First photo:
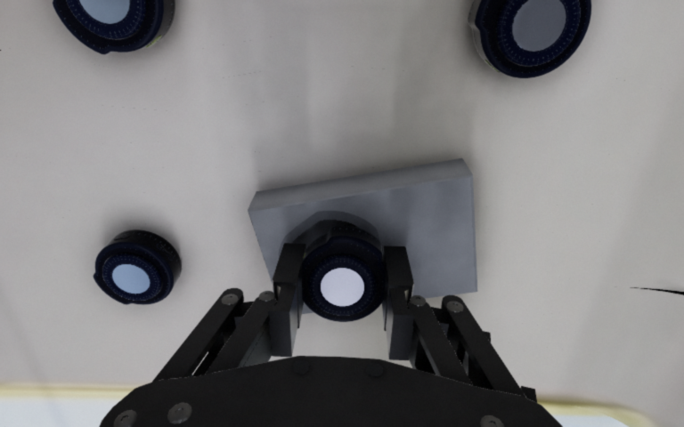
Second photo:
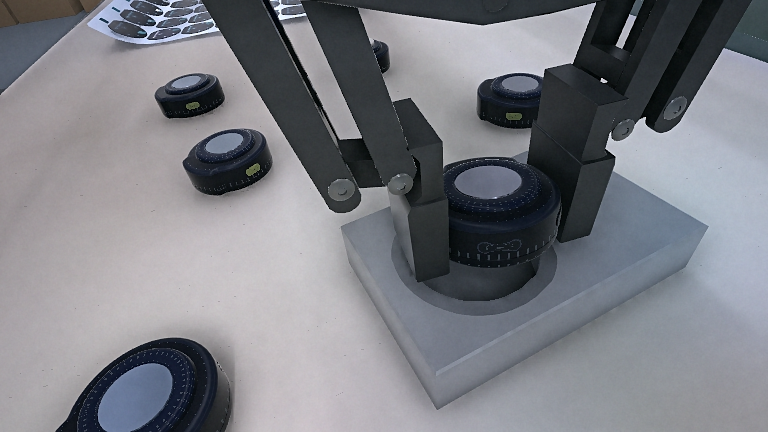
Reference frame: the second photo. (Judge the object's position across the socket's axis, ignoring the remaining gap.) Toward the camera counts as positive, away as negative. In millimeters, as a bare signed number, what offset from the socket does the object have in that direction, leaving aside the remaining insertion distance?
-2.3

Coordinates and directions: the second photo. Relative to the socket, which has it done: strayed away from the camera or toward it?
away

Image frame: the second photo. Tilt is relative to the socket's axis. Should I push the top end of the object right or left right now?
Right

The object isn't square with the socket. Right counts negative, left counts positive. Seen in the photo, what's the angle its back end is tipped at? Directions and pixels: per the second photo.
4°

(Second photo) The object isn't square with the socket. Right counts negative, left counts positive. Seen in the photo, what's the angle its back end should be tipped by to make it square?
-4°

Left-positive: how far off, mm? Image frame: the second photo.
-3.6 mm

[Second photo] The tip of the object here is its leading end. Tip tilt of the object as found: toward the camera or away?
As found, the tip is tilted 7° toward the camera.

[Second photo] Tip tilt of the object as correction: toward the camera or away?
As correction, the tip should be tilted 7° away from the camera.
